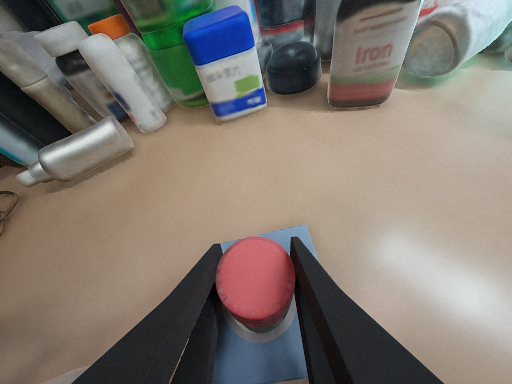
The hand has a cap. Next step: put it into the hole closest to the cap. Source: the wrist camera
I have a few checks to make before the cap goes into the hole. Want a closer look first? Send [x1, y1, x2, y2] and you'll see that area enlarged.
[220, 200, 370, 350]
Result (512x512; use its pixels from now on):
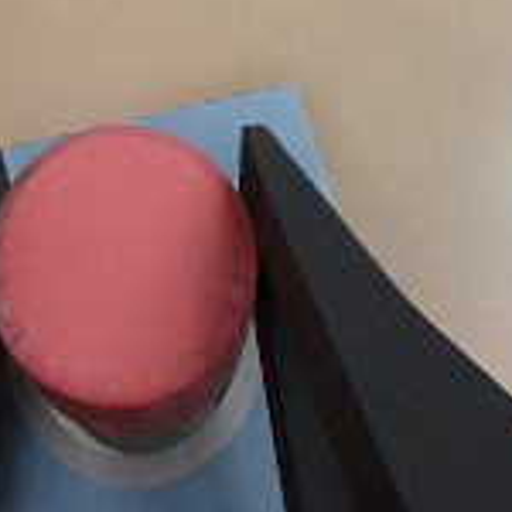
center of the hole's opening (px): [130, 317]
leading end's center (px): [128, 289]
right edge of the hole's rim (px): [242, 313]
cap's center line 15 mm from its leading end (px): [119, 251]
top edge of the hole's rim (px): [130, 205]
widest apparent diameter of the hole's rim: 250 px
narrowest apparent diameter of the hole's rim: 217 px
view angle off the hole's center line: 15°
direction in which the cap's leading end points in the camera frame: [0.08, 0.66, 0.75]
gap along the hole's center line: 15.7 mm
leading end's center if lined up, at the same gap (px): [105, 297]
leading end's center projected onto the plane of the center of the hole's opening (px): [151, 310]
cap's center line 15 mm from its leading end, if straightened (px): [100, 262]
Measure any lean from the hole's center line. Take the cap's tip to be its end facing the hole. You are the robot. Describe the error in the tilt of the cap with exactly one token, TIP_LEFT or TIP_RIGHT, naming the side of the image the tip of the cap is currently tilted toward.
TIP_LEFT
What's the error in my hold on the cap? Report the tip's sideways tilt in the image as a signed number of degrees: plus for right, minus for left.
-9°
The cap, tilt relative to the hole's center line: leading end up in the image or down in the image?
down
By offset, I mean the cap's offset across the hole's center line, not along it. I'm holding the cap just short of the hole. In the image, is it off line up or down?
up
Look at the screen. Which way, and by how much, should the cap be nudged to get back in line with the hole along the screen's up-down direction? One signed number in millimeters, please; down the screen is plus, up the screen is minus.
+0.8 mm
